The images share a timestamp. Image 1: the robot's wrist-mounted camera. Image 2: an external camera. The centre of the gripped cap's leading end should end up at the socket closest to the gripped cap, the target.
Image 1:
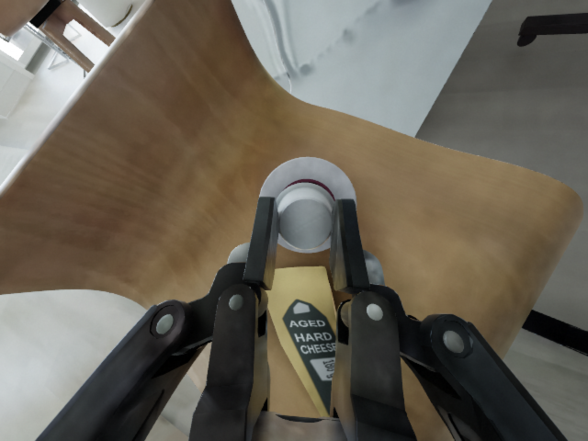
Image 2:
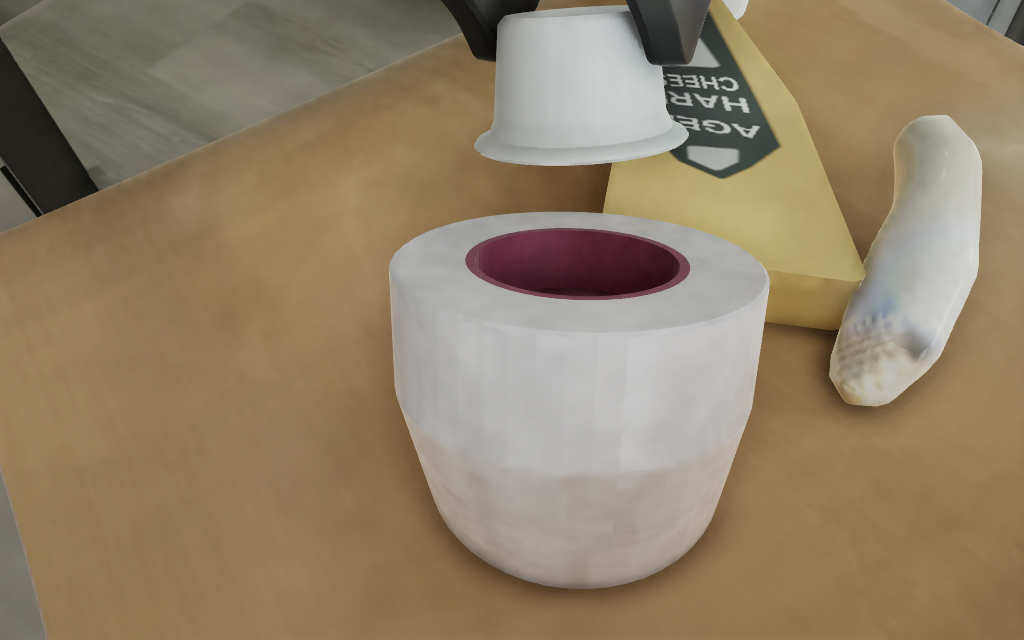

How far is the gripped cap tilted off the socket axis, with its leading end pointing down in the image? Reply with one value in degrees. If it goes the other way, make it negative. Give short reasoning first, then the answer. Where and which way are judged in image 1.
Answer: Leading end at (304, 215)
20 mm back along its center line: (305, 223)
If it were straight, that would be at (303, 225)
The difference has a component of 2.1 px up in the image
At about 1.9 px/mm, that's 2.1 / 1.9 = 1.1 mm
Its tail end leans asin(1.1 / 20) = 3° that way, so its leading end points down in the image
Answer: +3

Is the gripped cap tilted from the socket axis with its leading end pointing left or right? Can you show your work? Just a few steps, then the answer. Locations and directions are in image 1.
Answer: Leading end at (304, 215)
20 mm back along its center line: (305, 223)
If it were straight, that would be at (303, 225)
The difference has a component of 2.5 px right
At about 2.01 px/mm, that's 2.5 / 2.01 = 1.2 mm
Its tail end leans asin(1.2 / 20) = 3° that way, so its leading end points left
Answer: Left
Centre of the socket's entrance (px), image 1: (306, 209)
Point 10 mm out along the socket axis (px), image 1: (305, 212)
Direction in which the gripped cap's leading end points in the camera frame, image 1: [0.03, -0.24, 0.97]
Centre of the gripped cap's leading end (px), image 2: (580, 141)
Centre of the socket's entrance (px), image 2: (576, 259)
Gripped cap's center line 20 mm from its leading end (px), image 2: (576, 25)
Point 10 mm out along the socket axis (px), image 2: (579, 209)
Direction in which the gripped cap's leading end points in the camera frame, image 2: [0.07, 0.91, 0.40]
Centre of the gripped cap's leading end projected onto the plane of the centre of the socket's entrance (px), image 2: (574, 262)
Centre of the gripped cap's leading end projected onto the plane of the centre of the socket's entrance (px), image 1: (305, 206)

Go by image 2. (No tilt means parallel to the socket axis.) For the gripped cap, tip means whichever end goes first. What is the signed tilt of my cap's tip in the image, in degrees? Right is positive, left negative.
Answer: 5°

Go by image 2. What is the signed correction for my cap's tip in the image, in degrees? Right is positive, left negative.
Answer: -5°
